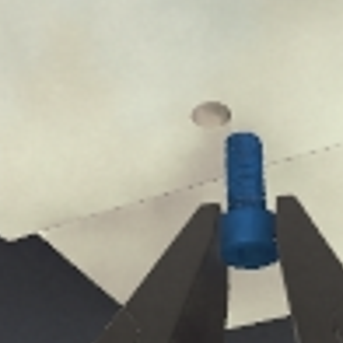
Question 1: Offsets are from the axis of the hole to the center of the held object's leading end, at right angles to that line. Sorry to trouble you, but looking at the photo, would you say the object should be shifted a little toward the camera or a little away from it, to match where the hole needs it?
away

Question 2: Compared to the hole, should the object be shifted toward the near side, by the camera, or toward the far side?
Toward the far side, 2 mm.

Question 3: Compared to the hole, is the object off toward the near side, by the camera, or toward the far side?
Toward the near side, 2 mm.

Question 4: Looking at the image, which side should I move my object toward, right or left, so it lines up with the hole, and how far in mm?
Left, 7 mm

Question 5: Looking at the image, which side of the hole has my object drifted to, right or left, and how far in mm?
Right, 7 mm

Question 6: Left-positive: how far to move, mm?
7 mm
